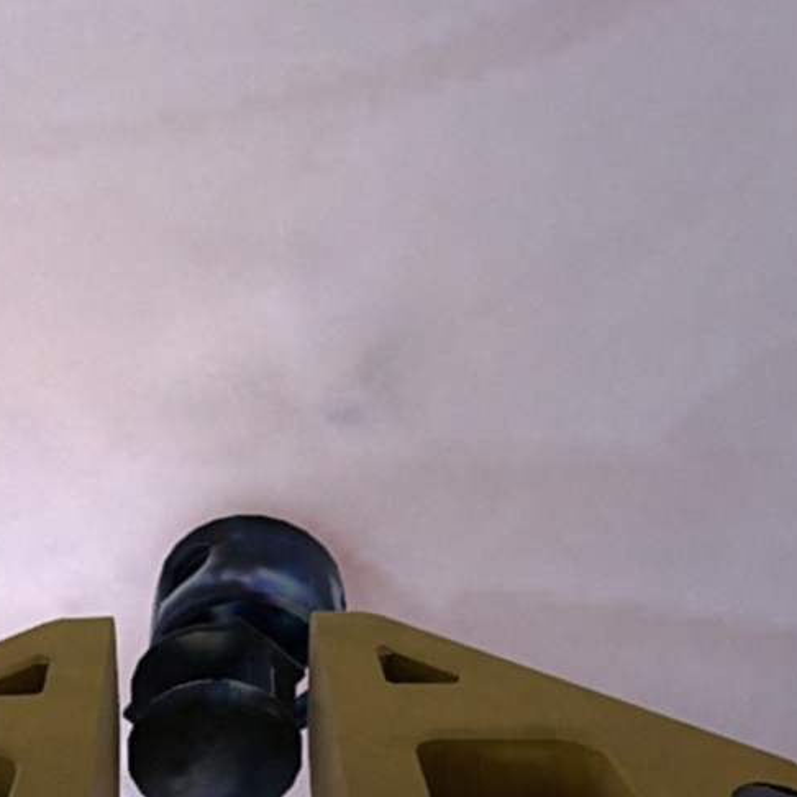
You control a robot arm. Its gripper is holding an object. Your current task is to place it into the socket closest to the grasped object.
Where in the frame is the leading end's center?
(213, 687)

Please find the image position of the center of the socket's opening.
(246, 669)

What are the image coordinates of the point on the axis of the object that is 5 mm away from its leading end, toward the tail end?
(214, 735)

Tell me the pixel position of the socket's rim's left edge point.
(164, 663)

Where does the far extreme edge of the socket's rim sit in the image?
(242, 731)

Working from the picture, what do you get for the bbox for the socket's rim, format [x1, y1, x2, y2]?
[165, 604, 329, 731]

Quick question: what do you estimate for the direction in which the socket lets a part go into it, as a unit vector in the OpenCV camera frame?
[0.06, -0.40, 0.91]

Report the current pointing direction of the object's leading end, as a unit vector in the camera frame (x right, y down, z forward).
[-0.02, -0.39, 0.92]

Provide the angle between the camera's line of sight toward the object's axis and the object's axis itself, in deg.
43°

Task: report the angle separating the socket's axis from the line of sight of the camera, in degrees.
43°

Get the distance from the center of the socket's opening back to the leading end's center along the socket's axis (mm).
2.0 mm

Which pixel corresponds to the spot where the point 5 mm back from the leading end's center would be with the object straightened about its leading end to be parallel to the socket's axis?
(209, 735)

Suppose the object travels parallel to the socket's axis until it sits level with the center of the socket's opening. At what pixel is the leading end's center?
(214, 669)

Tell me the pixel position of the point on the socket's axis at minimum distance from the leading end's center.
(246, 688)

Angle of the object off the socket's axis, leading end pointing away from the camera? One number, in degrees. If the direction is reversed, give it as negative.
1

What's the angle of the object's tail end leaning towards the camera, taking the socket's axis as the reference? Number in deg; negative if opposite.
1

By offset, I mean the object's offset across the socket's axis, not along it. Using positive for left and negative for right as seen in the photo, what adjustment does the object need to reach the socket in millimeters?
-2.6 mm

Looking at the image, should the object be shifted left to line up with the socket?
No

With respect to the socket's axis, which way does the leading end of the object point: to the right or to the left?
left

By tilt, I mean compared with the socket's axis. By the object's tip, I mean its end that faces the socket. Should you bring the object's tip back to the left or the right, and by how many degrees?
The right, 4°
